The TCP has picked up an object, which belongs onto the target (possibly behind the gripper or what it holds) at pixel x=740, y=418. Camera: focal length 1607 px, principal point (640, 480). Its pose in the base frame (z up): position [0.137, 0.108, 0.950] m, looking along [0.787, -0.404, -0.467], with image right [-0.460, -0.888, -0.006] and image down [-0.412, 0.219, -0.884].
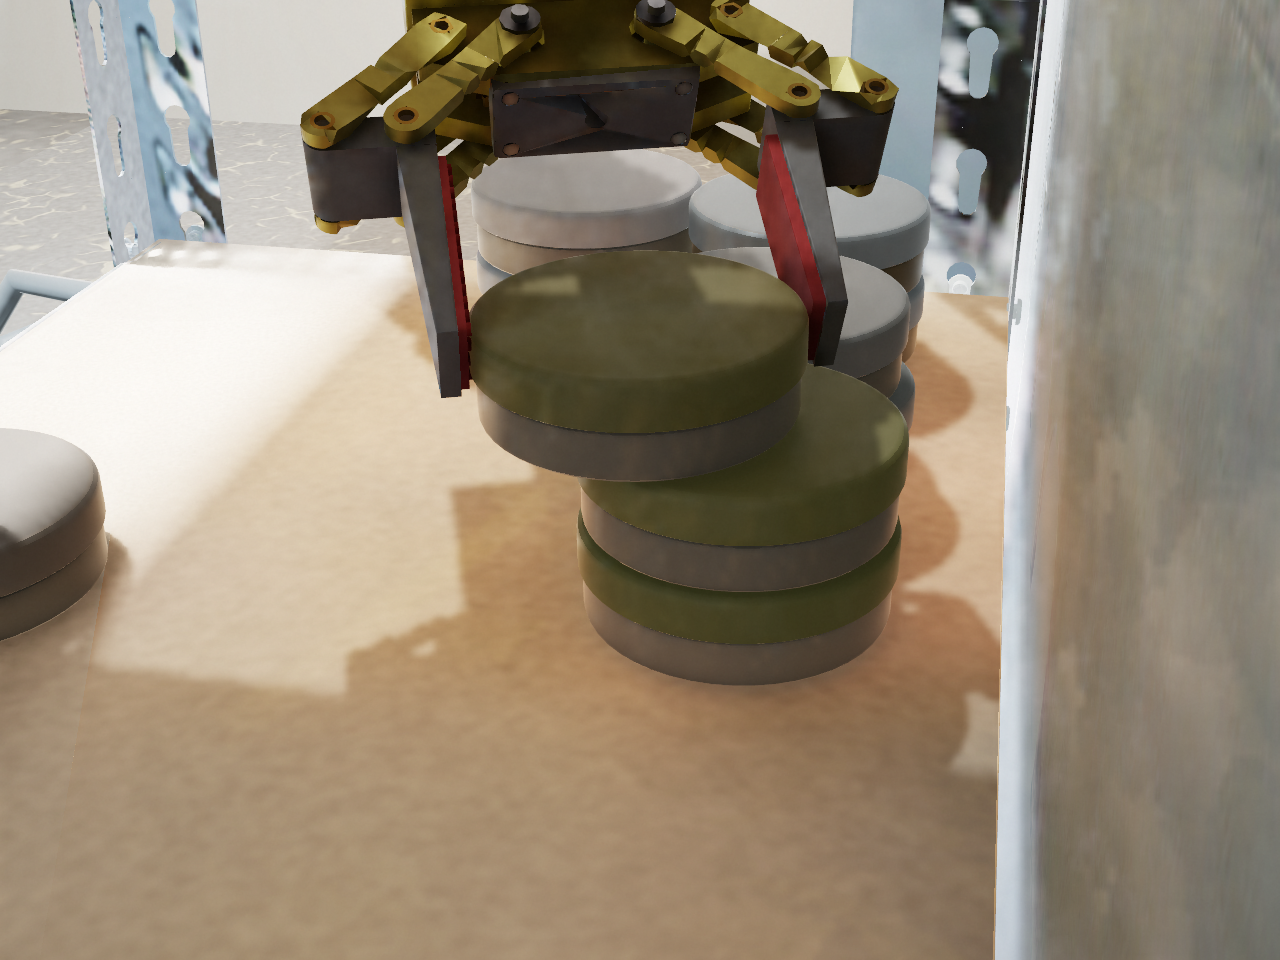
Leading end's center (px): (639, 406)
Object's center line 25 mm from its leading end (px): (637, 309)
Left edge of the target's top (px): (575, 417)
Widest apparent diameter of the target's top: 332 px
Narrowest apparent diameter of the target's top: 143 px
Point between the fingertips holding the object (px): (648, 379)
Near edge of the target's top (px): (745, 497)
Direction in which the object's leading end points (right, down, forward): [0.02, 0.87, 0.49]
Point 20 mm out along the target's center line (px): (742, 340)
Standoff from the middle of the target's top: 1.3 mm
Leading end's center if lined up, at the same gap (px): (741, 413)
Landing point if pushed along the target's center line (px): (639, 411)

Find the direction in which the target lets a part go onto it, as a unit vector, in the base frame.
[0.00, 0.00, -1.00]

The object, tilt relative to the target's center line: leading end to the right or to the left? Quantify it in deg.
Right, 0.8 degrees

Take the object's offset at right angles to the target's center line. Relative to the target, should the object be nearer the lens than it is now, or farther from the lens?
Nearer

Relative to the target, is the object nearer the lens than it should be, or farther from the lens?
Farther

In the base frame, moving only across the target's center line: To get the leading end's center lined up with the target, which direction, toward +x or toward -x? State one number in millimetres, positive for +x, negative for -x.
-14.7

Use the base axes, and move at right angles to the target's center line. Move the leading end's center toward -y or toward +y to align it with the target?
-y

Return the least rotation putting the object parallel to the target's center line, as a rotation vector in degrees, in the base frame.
[1, 1, 0]

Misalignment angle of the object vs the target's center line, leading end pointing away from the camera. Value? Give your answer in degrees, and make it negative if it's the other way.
1.3

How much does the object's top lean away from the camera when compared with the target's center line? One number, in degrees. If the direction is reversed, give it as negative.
-1.3
